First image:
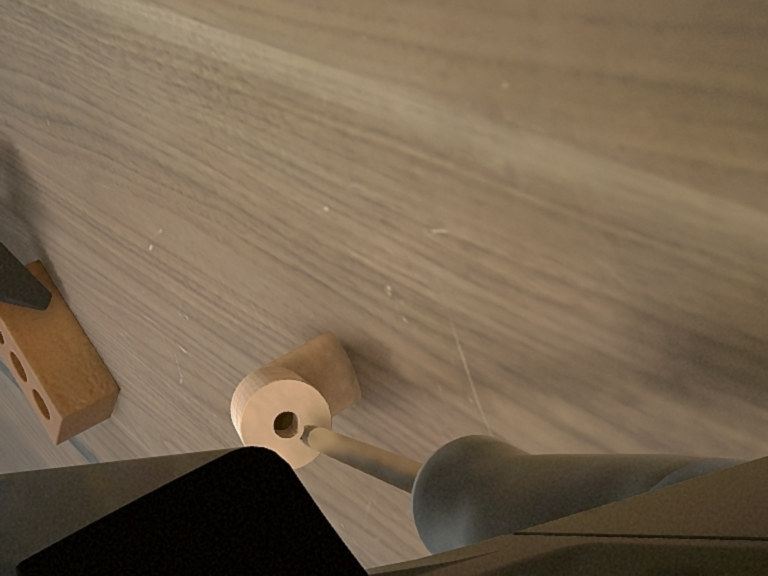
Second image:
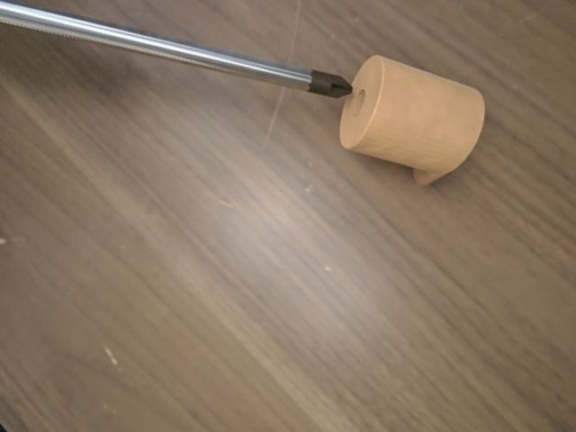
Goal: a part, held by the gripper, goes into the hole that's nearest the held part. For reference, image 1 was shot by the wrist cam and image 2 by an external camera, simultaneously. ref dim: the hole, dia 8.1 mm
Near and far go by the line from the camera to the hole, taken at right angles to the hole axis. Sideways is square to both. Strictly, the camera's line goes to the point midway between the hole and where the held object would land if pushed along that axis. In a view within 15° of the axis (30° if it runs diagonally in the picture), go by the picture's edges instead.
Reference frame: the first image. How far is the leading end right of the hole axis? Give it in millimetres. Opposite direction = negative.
5.7
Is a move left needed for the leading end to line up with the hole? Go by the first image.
yes
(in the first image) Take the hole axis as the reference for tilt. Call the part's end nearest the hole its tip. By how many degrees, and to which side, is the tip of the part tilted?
5° to the left
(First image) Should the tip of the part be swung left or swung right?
It should be swung right.
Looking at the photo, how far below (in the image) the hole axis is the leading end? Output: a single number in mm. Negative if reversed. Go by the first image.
2.7
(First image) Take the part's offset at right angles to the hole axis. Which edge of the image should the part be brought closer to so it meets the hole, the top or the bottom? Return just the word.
top
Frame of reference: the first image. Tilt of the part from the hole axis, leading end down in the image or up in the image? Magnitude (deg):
down, 4°
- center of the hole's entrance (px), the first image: [286, 424]
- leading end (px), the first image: [306, 433]
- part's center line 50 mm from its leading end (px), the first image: [360, 455]
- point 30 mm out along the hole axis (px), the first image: [304, 445]
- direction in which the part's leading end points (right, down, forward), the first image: [-0.35, 0.05, 0.94]
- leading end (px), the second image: [351, 90]
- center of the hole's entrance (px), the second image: [358, 103]
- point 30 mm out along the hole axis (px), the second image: [261, 73]
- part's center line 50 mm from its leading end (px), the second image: [188, 53]
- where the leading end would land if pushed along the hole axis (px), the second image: [356, 91]
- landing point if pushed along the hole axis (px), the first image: [305, 432]
